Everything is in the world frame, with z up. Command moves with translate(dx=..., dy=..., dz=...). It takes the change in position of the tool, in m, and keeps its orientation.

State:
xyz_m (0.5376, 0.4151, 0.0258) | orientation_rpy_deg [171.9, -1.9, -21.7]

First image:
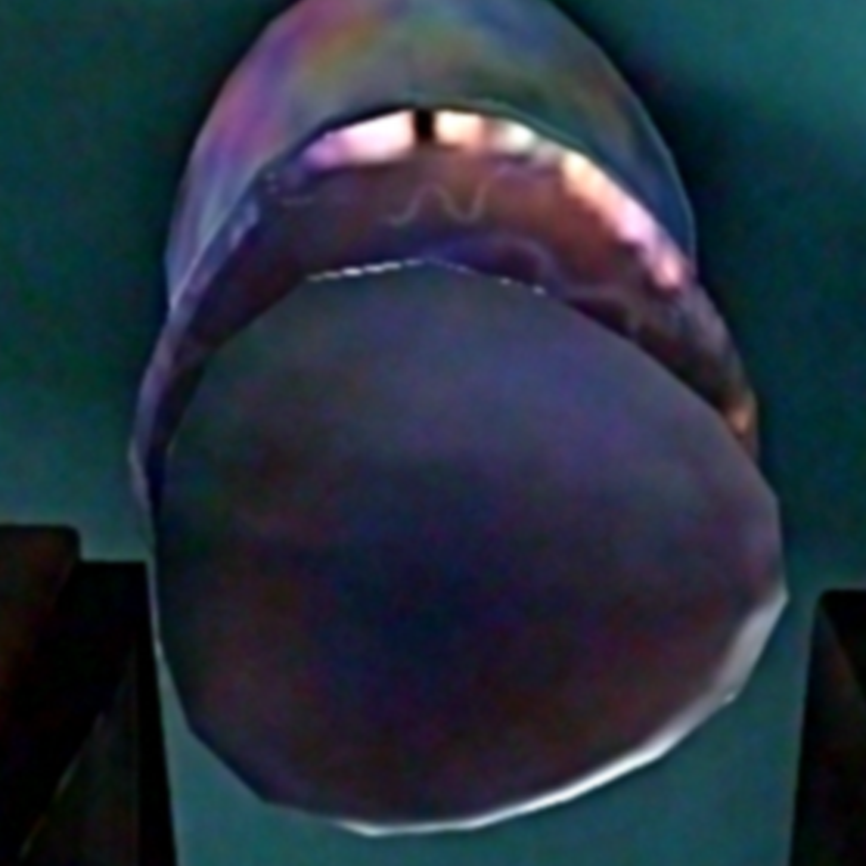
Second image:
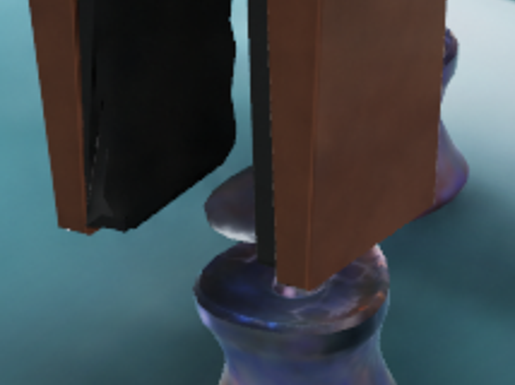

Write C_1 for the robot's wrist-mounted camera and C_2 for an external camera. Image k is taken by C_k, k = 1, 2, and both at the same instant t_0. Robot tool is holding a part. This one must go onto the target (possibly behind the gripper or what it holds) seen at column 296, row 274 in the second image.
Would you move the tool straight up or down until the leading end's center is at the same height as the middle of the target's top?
translate(dx=0.0000, dy=0.0000, dz=-0.0093)
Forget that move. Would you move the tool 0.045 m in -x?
translate(dx=-0.0450, dy=0.0000, dz=0.0000)
